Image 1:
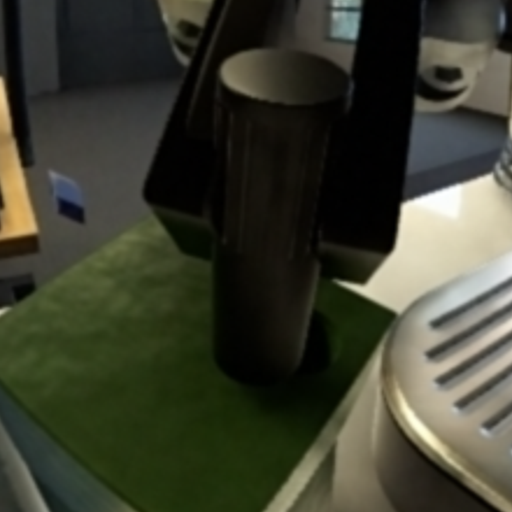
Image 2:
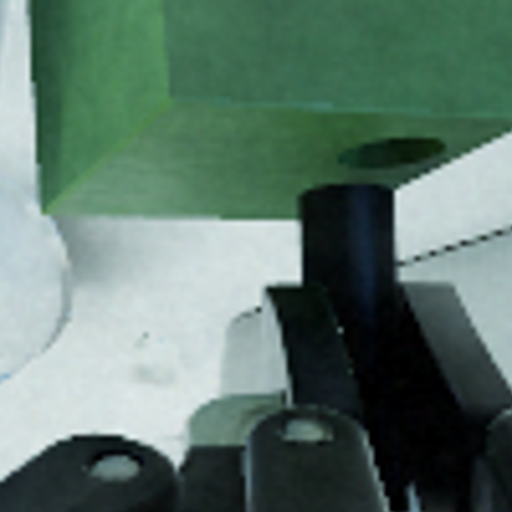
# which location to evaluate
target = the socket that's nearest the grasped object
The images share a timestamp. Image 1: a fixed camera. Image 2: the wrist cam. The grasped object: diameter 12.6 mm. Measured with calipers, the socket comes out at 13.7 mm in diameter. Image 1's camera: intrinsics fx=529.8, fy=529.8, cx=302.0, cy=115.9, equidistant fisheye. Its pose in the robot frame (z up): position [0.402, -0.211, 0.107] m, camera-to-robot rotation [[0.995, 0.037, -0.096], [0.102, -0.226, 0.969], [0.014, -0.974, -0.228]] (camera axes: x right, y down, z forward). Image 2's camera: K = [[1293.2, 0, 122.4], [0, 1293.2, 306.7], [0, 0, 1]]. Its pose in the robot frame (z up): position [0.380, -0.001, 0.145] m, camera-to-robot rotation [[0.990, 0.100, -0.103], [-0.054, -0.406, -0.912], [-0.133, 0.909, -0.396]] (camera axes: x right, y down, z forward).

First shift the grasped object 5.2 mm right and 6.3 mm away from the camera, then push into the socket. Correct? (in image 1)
Not yet. Swing the grasped object's tail end 3° right, pivoting on its leading end. Then make that move, and push it straight in.
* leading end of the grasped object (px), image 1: [257, 350]
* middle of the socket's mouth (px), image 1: [297, 338]
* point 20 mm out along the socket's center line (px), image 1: [322, 245]
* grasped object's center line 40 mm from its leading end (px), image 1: [283, 92]
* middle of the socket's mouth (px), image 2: [391, 153]
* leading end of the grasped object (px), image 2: [345, 194]
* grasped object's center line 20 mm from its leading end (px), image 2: [352, 344]
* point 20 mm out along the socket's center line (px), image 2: [407, 307]
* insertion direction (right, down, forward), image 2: [-0.07, -0.98, 0.17]
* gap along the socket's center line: 3.3 mm
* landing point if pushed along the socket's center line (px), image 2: [343, 170]
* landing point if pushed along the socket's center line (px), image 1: [254, 362]
